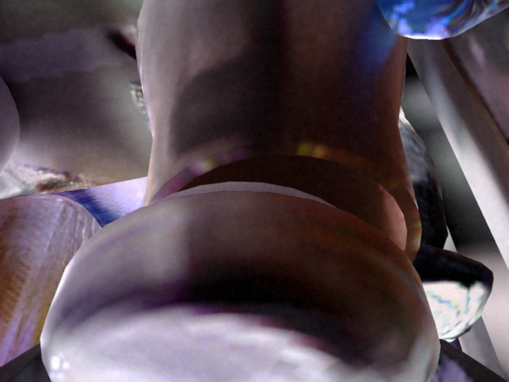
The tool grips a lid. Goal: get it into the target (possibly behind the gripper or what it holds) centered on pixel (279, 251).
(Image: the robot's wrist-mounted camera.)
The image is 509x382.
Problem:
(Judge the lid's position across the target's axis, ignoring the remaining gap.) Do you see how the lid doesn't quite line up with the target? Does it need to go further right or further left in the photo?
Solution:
It needs to go further right.
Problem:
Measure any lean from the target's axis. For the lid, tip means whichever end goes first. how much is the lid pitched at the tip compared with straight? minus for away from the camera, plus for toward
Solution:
-4°
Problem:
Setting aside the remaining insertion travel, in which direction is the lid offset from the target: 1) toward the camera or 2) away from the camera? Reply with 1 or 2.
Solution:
1
